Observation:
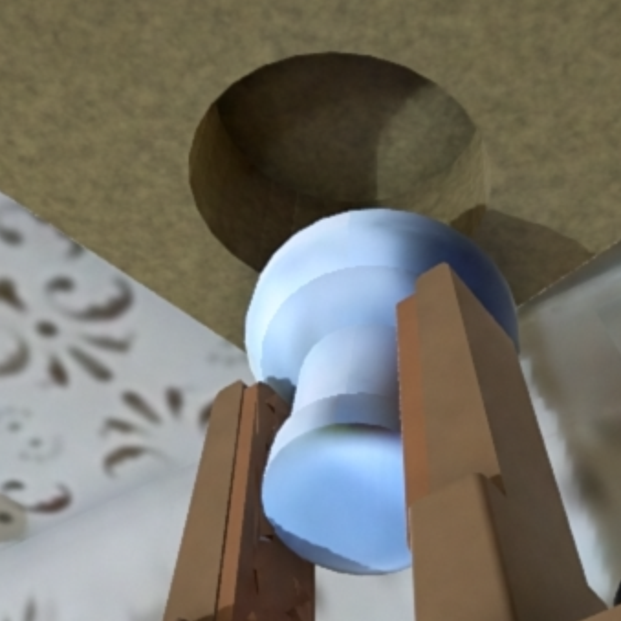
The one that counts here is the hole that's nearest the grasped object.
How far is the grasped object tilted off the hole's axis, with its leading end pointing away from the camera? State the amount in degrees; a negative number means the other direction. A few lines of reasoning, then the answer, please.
Leading end at (383, 330)
30 mm back along its center line: (361, 483)
If it were straight, that would be at (373, 532)
The difference has a component of 40.8 px closer to the camera
At about 5.82 px/mm, that's 40.8 / 5.82 = 7.0 mm
Its rear end leans asin(7.0 / 30) = 13° that way, so its leading end points farther from the camera
So: 13
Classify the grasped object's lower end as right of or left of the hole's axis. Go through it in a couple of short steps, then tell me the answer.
Leading end at (383, 330), hole at (339, 184)
Gap along the axis ≈ 11.6 mm
Pushed straight in, it lands at (386, 269)
Its miss has a component of 53.2 px right
Scale that way ≈ 7.76 px/mm
Offset = 53.2 / 7.76 = 6.9 mm
So: right
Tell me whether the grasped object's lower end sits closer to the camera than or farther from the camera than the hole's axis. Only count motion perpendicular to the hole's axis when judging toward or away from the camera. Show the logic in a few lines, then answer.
Leading end at (383, 330), hole at (339, 184)
Gap along the axis ≈ 11.6 mm
Pushed straight in, it lands at (386, 269)
Its miss has a component of 81.0 px farther from the camera
Scale that way ≈ 5.97 px/mm
Offset = 81.0 / 5.97 = 13.6 mm
So: farther
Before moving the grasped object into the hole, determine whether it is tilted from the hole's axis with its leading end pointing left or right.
right
